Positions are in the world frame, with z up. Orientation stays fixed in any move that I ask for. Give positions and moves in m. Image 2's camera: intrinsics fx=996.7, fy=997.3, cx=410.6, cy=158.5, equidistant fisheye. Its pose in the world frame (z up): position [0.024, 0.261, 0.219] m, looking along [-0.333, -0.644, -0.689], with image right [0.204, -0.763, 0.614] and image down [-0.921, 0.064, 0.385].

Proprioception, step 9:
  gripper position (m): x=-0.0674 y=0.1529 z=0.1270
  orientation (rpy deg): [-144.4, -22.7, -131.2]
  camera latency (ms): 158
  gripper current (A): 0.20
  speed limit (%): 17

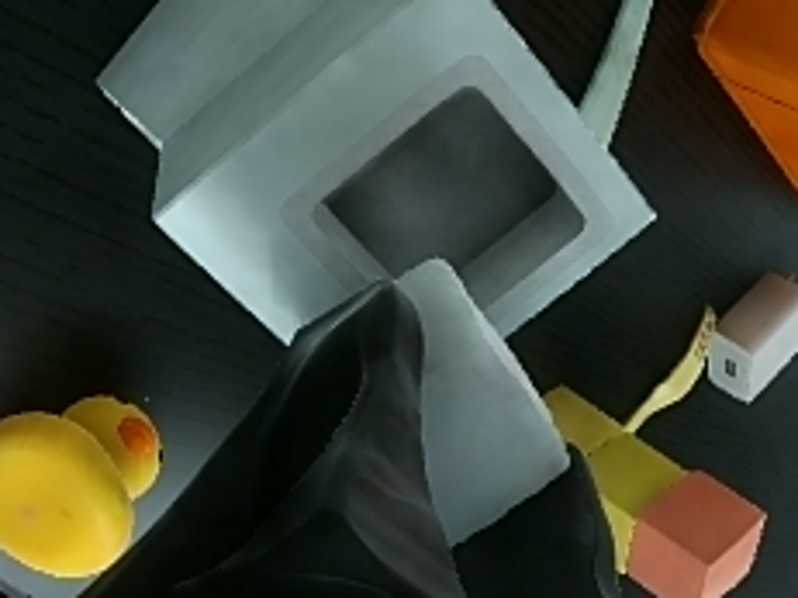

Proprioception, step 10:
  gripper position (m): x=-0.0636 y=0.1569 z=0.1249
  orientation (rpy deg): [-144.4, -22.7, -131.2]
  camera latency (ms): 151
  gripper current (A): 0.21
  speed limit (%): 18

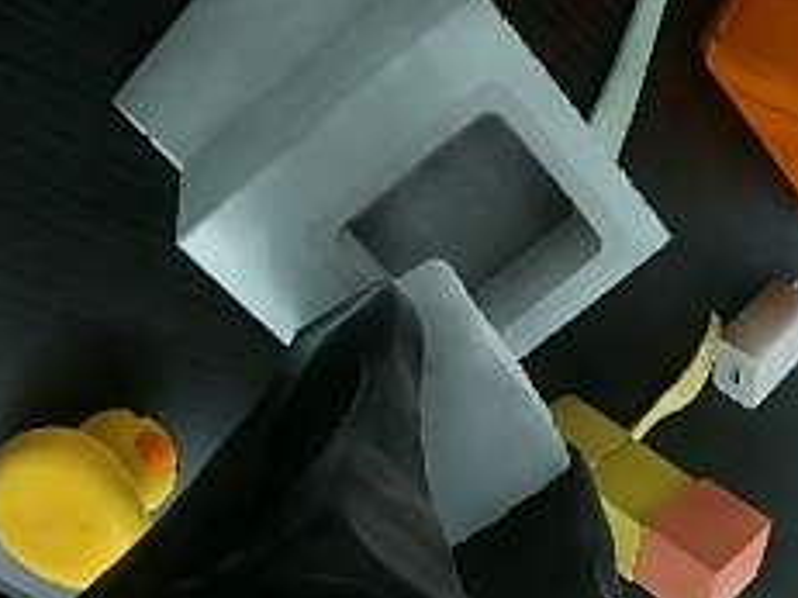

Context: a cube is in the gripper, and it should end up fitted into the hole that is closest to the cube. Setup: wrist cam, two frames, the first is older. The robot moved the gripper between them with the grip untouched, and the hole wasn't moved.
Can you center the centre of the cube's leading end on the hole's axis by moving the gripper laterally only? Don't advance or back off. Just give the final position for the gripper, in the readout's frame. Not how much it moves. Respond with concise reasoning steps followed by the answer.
Now at x=-0.0636 y=0.1569 z=0.1249
Move by x=0.0214 y=-0.0078 z=0.0042
x: -0.0636 + 0.0214 = -0.0422
y: 0.1569 - 0.0078 = 0.1491
z: 0.1249 + 0.0042 = 0.1291
So: x=-0.0422 y=0.1491 z=0.1291

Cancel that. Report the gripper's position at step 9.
x=-0.0674 y=0.1529 z=0.1270
